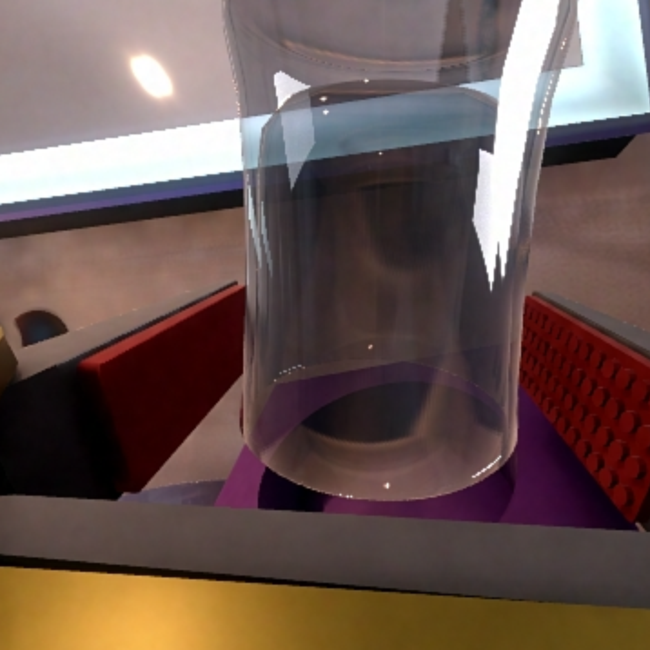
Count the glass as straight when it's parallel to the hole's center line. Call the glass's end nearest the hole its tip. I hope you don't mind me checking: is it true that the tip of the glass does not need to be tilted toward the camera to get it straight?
Yes
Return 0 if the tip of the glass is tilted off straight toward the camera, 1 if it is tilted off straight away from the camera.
0
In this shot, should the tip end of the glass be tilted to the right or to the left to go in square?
It should be tilted to the right.
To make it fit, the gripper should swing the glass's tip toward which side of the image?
Right
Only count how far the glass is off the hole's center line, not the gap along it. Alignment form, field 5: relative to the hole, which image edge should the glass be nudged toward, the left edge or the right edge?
Left edge
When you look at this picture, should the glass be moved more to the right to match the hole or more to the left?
left
